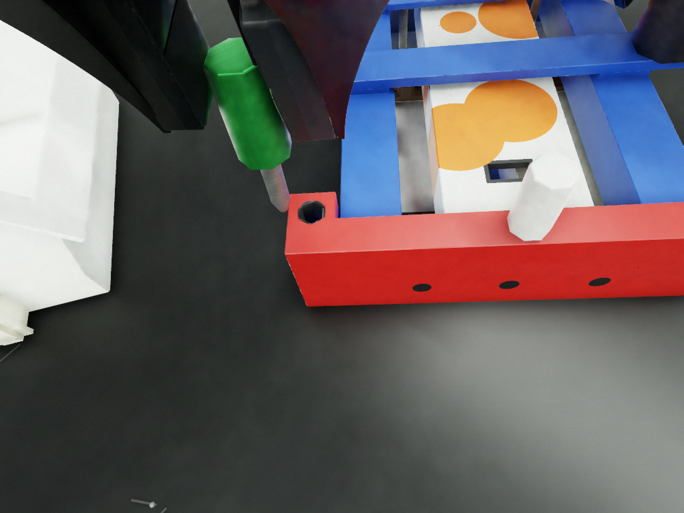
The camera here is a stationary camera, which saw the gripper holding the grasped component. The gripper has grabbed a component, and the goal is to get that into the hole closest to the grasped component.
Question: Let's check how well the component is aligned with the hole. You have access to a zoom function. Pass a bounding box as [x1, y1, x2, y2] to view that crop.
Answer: [210, 100, 360, 250]
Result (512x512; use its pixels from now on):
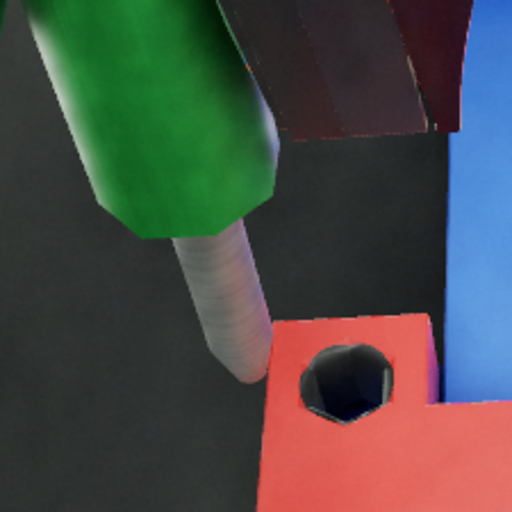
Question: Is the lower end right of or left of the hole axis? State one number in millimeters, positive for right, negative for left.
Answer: -8.4
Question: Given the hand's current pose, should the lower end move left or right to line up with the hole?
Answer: Right
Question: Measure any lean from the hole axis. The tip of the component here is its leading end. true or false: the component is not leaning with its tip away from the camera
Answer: true
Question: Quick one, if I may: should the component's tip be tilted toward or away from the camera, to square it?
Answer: Away
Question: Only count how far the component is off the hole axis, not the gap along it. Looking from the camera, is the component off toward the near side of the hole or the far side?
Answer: Near side
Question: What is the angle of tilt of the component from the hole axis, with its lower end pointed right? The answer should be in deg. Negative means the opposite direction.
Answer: -2
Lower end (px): [251, 372]
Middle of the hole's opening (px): [346, 380]
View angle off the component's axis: 41°
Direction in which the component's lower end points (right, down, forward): [0.09, 0.55, 0.83]
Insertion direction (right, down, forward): [0.10, 0.49, 0.87]
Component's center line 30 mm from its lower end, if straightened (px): [167, 141]
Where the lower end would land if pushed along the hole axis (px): [265, 411]
